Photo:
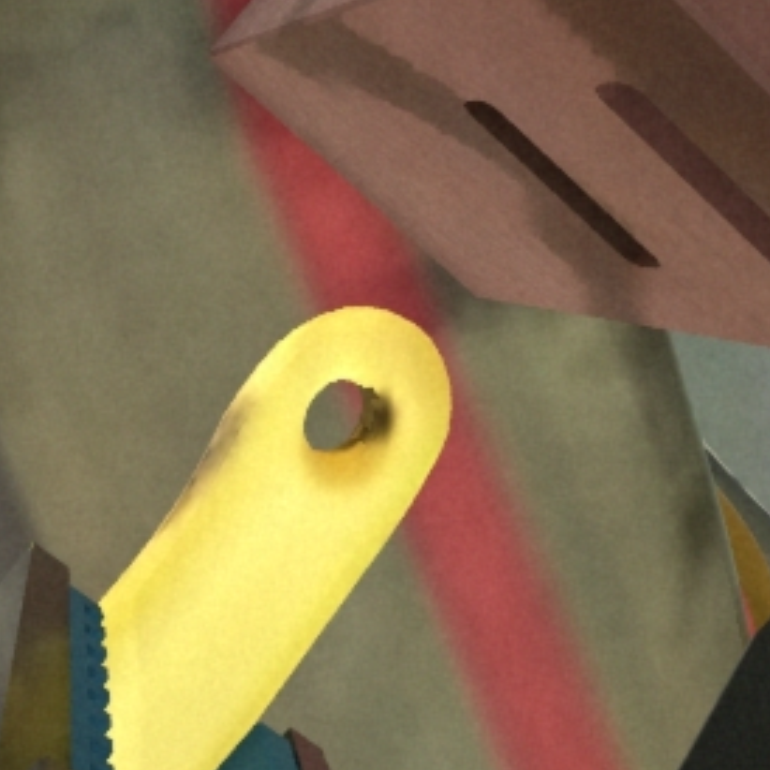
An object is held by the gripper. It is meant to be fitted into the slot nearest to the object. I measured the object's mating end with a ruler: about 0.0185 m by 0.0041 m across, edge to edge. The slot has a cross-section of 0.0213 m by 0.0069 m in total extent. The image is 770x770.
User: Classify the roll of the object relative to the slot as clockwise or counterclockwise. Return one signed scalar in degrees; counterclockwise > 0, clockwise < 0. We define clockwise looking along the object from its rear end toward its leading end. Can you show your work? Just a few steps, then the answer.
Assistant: Across its leading end, its midline runs from (376, 294) to (451, 356)
Matched to the slot, that would run from (370, 291) to (458, 358)
So it's rolled about 16° clockwise
=> -16

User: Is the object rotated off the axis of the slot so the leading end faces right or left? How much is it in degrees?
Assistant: 4° left
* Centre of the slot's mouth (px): (562, 185)
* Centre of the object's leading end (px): (414, 325)
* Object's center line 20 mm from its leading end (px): (274, 525)
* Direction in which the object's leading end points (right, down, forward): [0.57, -0.82, 0.03]
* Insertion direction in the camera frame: [0.63, -0.78, 0.03]
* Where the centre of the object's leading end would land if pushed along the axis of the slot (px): (544, 165)
